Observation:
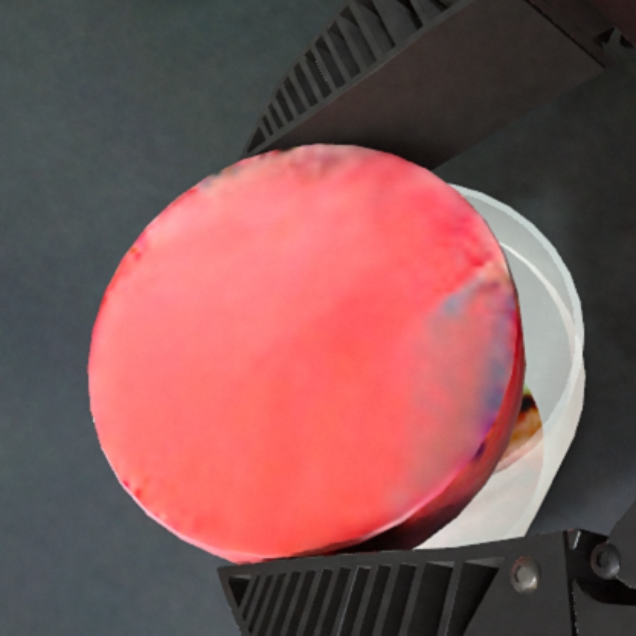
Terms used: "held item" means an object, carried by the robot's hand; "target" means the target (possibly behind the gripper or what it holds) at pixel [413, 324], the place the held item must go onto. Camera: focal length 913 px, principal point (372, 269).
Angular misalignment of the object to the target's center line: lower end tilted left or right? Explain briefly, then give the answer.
Lower end at (318, 363)
10 mm back along its center line: (303, 342)
If it were straight, that would be at (311, 341)
The difference has a component of 8.1 px left
At about 6.16 px/mm, that's 8.1 / 6.16 = 1.3 mm
Its top leans asin(1.3 / 10) = 7° that way, so its lower end points right
Answer: Right
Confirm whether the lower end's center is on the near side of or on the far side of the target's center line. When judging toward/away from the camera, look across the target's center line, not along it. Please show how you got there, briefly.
Lower end at (318, 363), target at (413, 324)
Gap along the axis ≈ 9.7 mm
Pushed straight on, it lands at (324, 381)
Its miss has a component of 40.9 px to the near side
Scale that way ≈ 5.08 px/mm
Offset = 40.9 / 5.08 = 8.1 mm
Answer: Near side
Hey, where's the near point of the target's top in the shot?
(447, 492)
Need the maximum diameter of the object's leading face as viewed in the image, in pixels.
414 px
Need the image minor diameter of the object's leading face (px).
373 px
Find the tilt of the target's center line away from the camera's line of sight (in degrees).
23°
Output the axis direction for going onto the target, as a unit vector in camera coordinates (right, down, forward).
[0.06, 0.44, 0.90]
